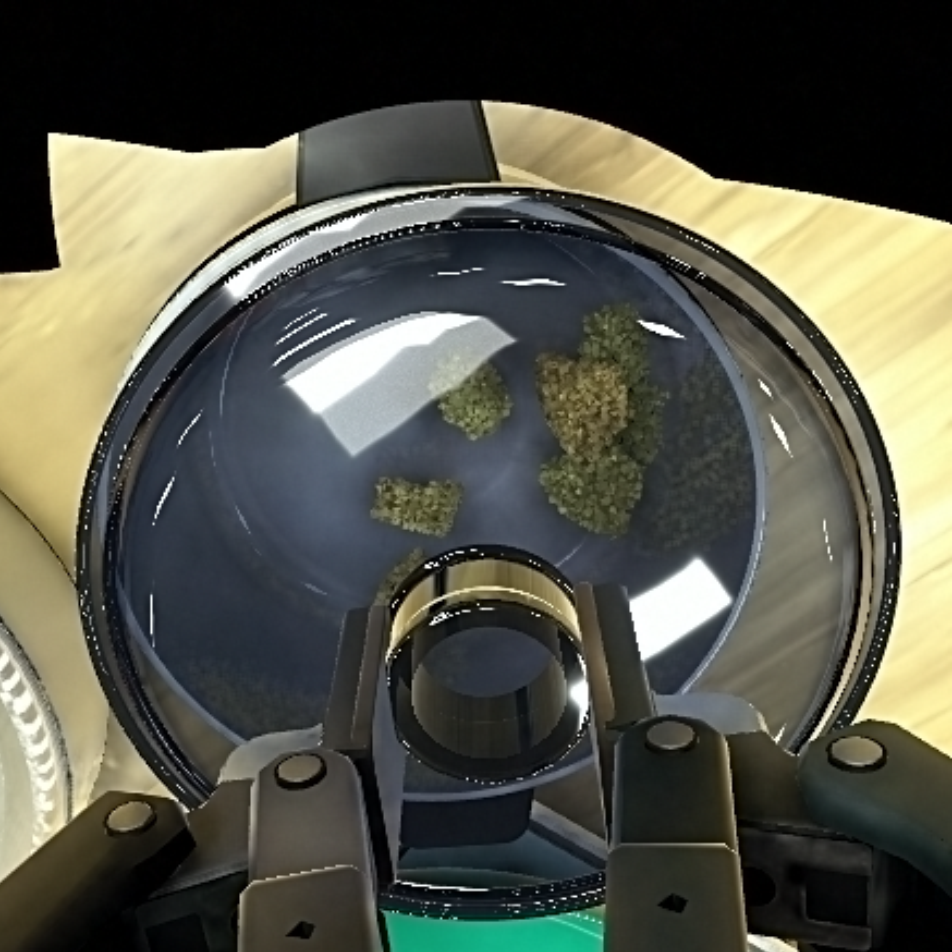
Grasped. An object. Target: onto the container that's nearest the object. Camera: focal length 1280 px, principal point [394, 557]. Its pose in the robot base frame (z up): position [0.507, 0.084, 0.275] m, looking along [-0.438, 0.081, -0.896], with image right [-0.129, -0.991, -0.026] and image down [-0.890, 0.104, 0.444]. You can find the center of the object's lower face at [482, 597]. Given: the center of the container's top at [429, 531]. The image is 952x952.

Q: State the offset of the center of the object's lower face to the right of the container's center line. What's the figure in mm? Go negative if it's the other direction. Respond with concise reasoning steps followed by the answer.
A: Leading end at [482, 597], container at [429, 531]
Gap along the axis ≈ 41.4 mm
Pushed straight on, it lands at [474, 490]
Its miss has a component of 46.6 px to the right
Scale that way ≈ 5.45 px/mm
Offset = 46.6 / 5.45 = 8.6 mm
Answer: 8.6
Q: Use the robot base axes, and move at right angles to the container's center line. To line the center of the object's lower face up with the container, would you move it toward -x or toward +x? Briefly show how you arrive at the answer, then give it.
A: Move to the right ≈ -8.6 mm, along [-0.08, -1.00, 0.00]
Move further from the camera ≈ 7.9 mm, along [-1.00, 0.08, 0.00]
x: -8.6 × -0.08 + 7.9 × -1.0 = -7.2 mm
Answer: -x
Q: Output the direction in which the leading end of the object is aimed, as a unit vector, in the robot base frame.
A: [0.00, -0.01, -1.00]
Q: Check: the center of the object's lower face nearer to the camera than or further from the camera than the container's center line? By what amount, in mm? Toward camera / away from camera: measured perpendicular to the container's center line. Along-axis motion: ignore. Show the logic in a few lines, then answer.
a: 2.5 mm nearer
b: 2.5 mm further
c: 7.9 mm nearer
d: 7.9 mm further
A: Leading end at [482, 597], container at [429, 531]
Gap along the axis ≈ 41.4 mm
Pushed straight on, it lands at [474, 490]
Its miss has a component of 39.1 px nearer to the camera
Scale that way ≈ 4.96 px/mm
Offset = 39.1 / 4.96 = 7.9 mm
Answer: c
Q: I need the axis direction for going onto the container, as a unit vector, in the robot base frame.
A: [0.00, 0.00, -1.00]
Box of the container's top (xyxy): [94, 187, 768, 802]
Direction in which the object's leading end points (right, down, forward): [0.03, -0.44, 0.90]
